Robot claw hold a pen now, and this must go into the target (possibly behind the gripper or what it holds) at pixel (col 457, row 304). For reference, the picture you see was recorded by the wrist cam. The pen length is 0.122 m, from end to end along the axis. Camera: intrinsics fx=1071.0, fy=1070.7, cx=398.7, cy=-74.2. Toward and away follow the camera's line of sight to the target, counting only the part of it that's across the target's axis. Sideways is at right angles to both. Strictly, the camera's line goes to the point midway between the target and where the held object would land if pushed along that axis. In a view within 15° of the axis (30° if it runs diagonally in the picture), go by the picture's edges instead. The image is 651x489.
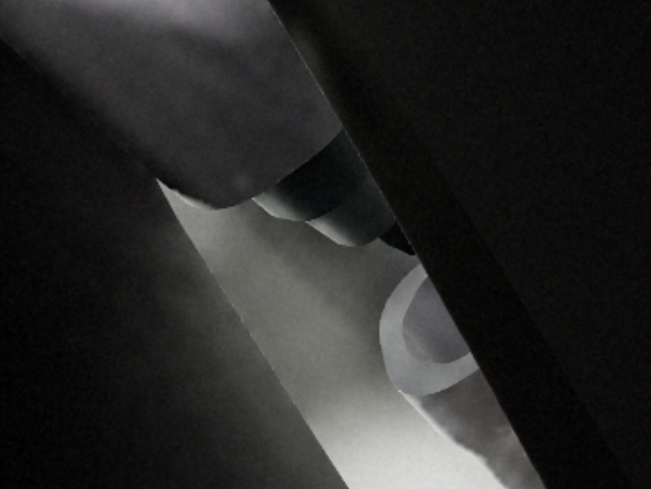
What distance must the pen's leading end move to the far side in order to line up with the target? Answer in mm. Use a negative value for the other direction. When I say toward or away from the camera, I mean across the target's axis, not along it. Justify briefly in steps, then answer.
Leading end at (413, 252), target at (457, 304)
Gap along the axis ≈ 8.8 mm
Pushed straight in, it lands at (470, 321)
Its miss has a component of 21.2 px to the near side
Scale that way ≈ 7.62 px/mm
Offset = 21.2 / 7.62 = 2.8 mm
Answer: 2.8
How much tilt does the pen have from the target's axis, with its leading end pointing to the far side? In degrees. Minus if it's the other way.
15
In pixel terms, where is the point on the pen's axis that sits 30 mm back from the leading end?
(191, 25)
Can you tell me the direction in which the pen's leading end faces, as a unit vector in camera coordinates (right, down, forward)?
[0.48, 0.66, 0.57]
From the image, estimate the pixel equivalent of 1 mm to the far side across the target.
7.4
